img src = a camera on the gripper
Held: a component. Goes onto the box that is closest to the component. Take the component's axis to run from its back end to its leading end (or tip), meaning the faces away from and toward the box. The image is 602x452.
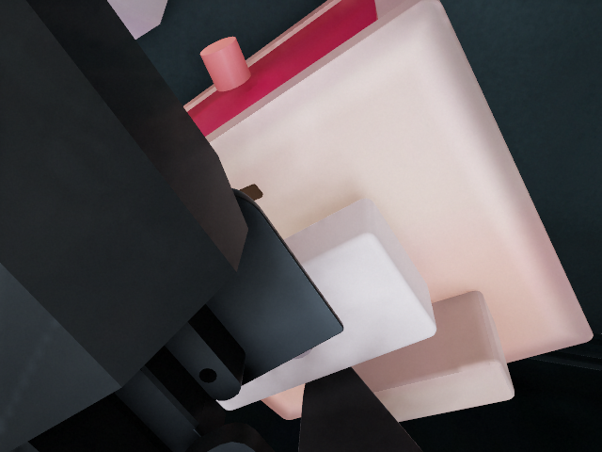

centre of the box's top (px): (332, 289)
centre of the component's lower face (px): (296, 291)
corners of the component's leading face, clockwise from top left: (173, 294), (369, 192), (429, 287), (241, 365)
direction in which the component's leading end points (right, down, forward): [0.10, -0.51, 0.85]
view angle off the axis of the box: 46.8°
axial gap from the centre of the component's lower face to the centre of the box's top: 19 mm
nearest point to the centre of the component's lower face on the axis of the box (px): (329, 327)
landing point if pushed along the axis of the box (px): (301, 253)

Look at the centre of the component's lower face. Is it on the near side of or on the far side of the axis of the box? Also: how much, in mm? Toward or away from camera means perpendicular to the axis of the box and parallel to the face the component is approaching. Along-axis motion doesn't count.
17 mm to the near side

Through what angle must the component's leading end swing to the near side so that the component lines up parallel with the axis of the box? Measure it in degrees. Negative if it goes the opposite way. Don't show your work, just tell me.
8.0

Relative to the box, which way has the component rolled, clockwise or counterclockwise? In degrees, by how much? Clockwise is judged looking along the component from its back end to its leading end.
0.4° clockwise

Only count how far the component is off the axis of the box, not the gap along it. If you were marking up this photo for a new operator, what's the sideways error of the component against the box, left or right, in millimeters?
Left, 13 mm

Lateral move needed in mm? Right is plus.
13 mm
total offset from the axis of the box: 22 mm
